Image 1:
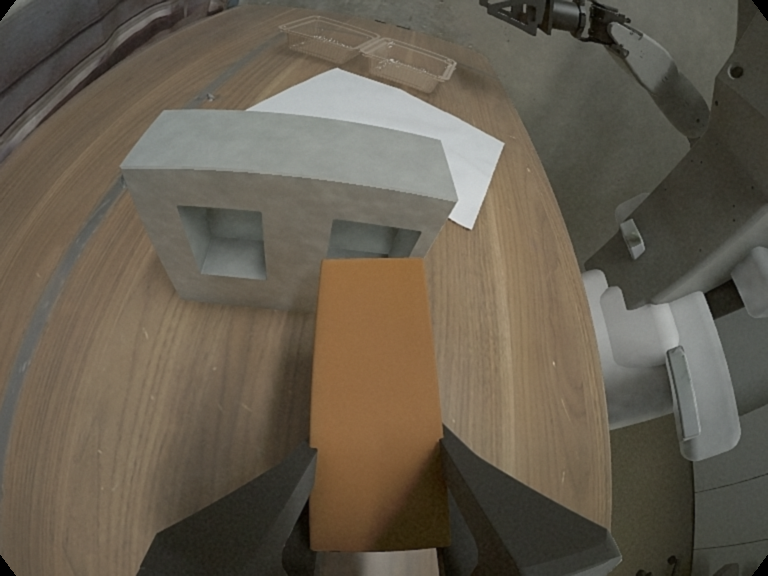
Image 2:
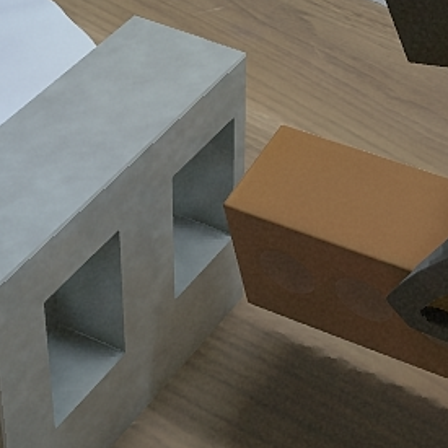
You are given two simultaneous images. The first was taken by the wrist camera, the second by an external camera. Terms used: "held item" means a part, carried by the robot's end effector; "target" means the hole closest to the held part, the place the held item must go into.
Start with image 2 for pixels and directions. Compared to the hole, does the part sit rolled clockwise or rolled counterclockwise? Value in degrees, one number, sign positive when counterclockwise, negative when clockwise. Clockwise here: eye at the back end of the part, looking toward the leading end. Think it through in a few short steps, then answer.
Across its leading end, its midline runs from (234, 255) to (290, 174)
Matched to the hole, that would run from (232, 246) to (291, 184)
So it's rolled about 14° counterclockwise
Answer: 14
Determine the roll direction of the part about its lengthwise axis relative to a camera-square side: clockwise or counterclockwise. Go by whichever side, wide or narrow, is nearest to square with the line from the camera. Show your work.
Across its leading end, its midline runs from (234, 255) to (290, 174)
Square to the camera, that would run from (244, 268) to (281, 160)
So it's rolled about 34° clockwise
Answer: clockwise
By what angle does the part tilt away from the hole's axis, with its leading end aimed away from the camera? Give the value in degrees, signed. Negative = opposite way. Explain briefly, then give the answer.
Leading end at (263, 214)
50 mm back along its center line: (394, 260)
If it were straight, that would be at (395, 264)
The difference has a component of 2.0 px toward the camera
At about 0.91 px/mm, that's 2.0 / 0.91 = 2.2 mm
Its back end leans asin(2.2 / 50) = 3° that way, so its leading end points away from the camera
Answer: 3
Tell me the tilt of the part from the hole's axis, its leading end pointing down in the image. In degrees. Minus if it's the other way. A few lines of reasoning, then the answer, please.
Leading end at (263, 214)
50 mm back along its center line: (394, 260)
If it were straight, that would be at (395, 264)
The difference has a component of 3.9 px up in the image
At about 3.07 px/mm, that's 3.9 / 3.07 = 1.3 mm
Its back end leans asin(1.3 / 50) = 1° that way, so its leading end points down in the image
Answer: 1
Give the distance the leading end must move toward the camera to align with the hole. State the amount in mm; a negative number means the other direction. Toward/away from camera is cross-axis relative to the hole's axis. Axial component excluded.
-2.7
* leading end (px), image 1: (373, 294)
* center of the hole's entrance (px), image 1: (366, 261)
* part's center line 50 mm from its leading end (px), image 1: (376, 407)
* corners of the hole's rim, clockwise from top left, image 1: (333, 218), (422, 231), (390, 292), (321, 285)
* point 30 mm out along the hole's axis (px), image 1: (366, 315)
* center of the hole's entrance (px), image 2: (204, 208)
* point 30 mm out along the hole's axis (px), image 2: (280, 237)
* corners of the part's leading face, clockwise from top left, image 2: (280, 121), (300, 223), (246, 303), (221, 204)
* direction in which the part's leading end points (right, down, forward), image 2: [-0.87, -0.28, 0.41]
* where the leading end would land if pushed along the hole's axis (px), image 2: (206, 193)
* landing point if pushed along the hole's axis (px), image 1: (372, 254)
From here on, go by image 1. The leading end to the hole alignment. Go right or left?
left
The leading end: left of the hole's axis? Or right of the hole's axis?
right
